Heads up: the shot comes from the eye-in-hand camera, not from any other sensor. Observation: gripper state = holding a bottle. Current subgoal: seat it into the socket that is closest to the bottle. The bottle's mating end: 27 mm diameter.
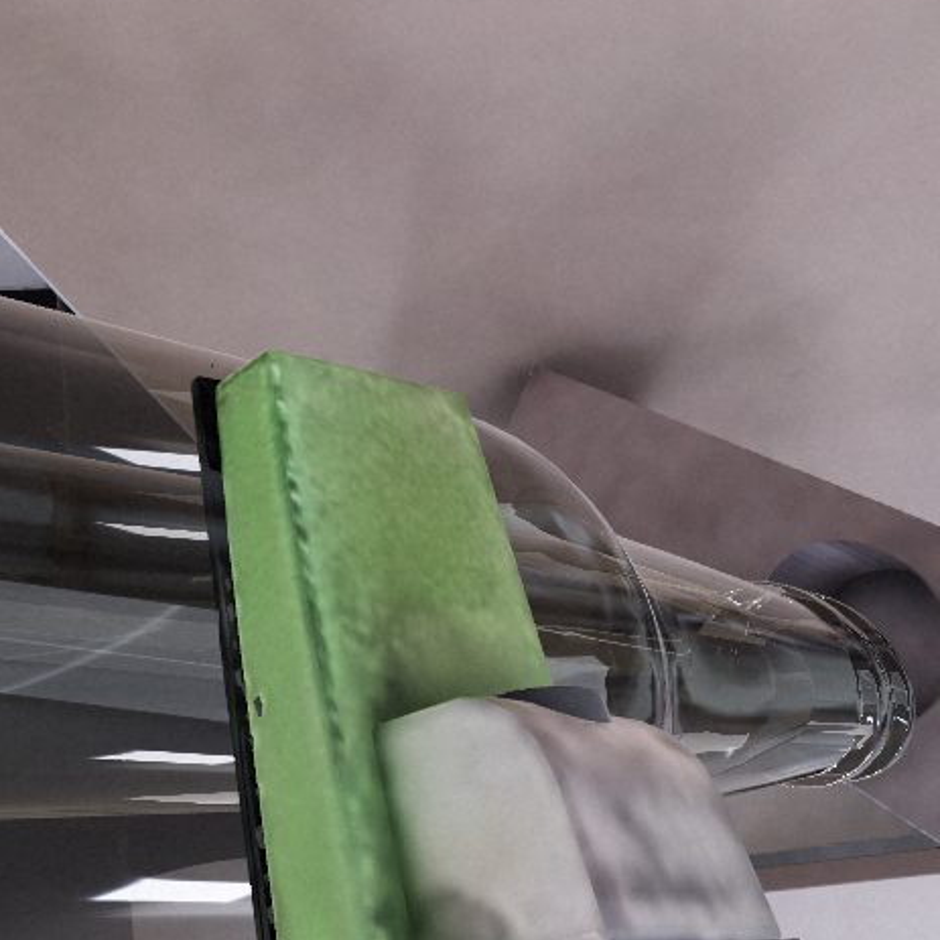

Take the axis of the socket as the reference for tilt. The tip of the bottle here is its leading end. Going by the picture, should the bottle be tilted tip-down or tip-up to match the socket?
tip-down
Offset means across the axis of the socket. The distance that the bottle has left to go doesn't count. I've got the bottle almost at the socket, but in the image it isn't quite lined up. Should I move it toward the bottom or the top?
top
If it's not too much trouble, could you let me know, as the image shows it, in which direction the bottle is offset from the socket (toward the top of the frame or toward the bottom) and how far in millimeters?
Toward the bottom of the frame, 9 mm
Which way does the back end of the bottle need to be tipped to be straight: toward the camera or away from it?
The back end needs to be tipped away from the camera.
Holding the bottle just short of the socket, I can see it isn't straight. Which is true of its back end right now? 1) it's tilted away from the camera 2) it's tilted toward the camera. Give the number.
2
